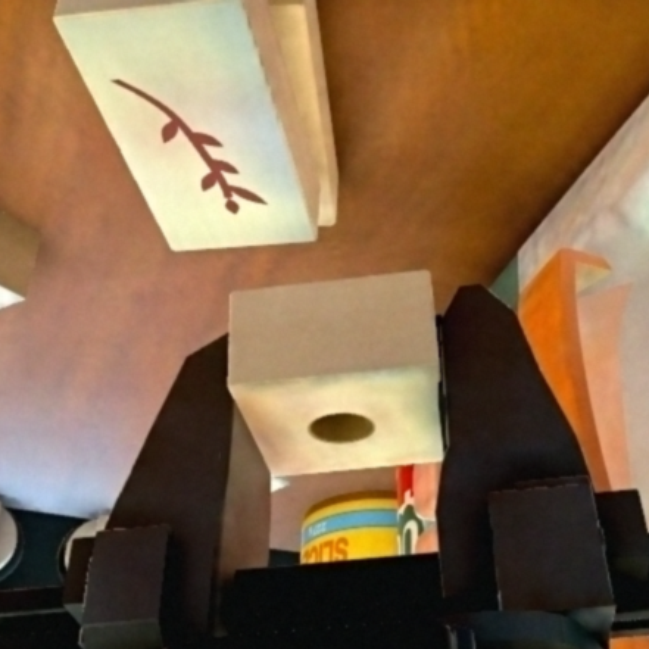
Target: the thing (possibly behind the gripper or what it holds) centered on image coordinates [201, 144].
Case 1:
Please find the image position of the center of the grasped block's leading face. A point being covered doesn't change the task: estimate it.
[343, 335]
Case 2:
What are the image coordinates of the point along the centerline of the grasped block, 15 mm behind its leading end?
[347, 421]
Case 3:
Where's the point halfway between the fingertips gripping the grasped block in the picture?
[344, 346]
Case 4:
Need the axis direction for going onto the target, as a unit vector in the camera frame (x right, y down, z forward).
[0.03, -0.86, 0.51]
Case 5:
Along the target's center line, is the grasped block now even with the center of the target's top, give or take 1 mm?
no
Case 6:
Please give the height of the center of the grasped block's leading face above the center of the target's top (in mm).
41.5 mm
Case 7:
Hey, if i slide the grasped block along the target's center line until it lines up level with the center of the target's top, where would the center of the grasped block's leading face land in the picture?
[352, 134]
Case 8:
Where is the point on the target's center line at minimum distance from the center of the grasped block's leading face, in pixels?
[172, 342]
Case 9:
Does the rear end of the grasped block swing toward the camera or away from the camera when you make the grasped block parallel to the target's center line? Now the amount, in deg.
away, 1 degree
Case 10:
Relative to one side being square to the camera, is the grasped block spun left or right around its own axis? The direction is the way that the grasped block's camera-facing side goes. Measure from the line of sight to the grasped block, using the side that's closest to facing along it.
left
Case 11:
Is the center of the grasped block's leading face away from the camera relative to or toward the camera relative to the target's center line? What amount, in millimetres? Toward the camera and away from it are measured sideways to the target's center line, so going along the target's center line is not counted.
toward, 7.1 mm
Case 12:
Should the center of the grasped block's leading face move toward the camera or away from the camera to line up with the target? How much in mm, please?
away, 7.1 mm
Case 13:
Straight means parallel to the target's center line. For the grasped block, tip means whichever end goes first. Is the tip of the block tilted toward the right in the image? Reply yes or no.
no
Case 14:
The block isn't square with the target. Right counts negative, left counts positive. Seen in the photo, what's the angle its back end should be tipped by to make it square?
4°
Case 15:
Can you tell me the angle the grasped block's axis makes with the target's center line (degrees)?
4 degrees
